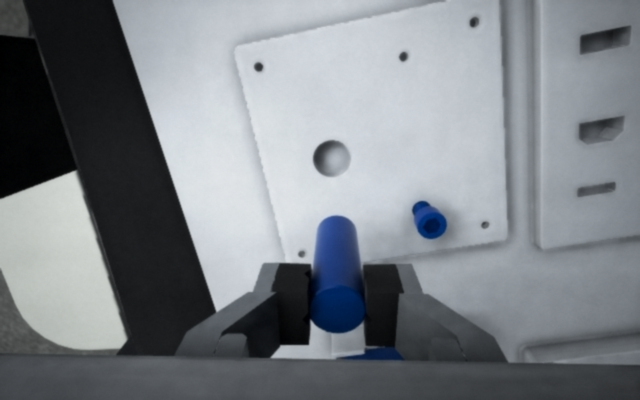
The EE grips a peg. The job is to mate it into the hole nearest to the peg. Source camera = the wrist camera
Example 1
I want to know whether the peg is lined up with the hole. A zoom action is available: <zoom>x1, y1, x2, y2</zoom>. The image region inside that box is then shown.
<zoom>190, 120, 450, 380</zoom>
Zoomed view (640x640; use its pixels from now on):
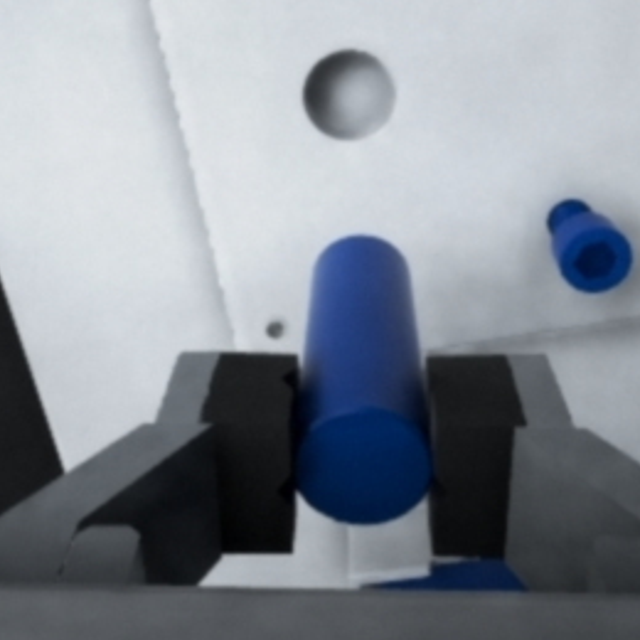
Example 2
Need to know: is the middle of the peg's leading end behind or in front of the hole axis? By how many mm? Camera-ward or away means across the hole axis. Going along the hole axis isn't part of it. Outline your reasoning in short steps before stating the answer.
Leading end at [361, 279], hole at [349, 96]
Gap along the axis ≈ 31.3 mm
Pushed straight in, it lands at [360, 213]
Its miss has a component of 116.6 px away from the viewer
Scale that way ≈ 5.03 px/mm
Offset = 116.6 / 5.03 = 23.2 mm
Final answer: 23.2 mm behind
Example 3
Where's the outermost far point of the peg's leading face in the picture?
[361, 323]
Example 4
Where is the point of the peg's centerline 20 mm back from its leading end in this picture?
[361, 340]
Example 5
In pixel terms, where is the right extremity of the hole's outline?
[396, 96]
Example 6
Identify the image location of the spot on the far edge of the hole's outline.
[349, 141]
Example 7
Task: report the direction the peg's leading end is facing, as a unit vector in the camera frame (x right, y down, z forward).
[0.04, -0.35, 0.94]
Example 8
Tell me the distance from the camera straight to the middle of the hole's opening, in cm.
17.1 cm
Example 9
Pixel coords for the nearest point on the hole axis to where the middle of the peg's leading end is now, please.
[348, 141]
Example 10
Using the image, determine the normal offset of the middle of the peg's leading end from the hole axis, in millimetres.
23.3
